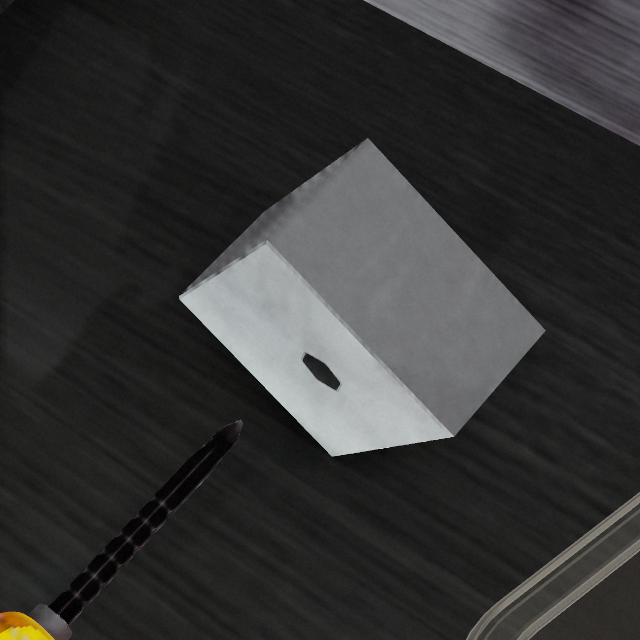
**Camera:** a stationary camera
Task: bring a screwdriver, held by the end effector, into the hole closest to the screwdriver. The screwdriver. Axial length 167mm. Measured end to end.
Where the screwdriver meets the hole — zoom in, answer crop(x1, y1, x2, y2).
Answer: crop(80, 180, 400, 500)
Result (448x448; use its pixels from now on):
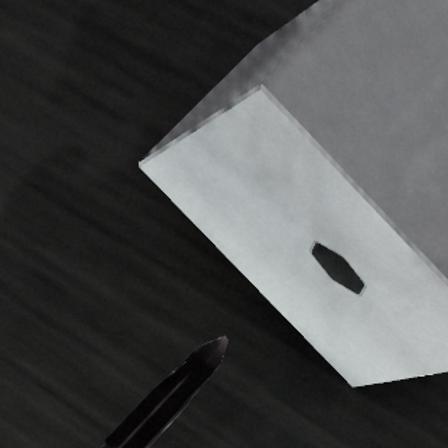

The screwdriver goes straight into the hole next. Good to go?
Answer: Not yet. Tilt the screwdriver's tail end 3° away from the camera, pivoting on its leading end. Move the screwdriver 5.4 mm right and 5.7 mm away from the camera. Then push it straight in.

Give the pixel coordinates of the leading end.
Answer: [225, 337]

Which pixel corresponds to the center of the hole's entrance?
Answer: [337, 268]

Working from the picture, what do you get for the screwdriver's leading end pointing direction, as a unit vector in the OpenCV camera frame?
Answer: [0.63, -0.67, 0.40]

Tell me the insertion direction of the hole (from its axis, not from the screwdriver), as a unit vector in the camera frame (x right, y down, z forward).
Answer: [0.65, -0.68, 0.35]

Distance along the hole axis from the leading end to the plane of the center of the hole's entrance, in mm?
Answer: 22.6 mm

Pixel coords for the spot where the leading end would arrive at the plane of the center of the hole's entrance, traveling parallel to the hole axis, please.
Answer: [320, 236]

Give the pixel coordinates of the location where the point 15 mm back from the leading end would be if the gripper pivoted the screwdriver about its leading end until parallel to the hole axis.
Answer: [160, 407]

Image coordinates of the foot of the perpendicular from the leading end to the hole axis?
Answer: [244, 368]
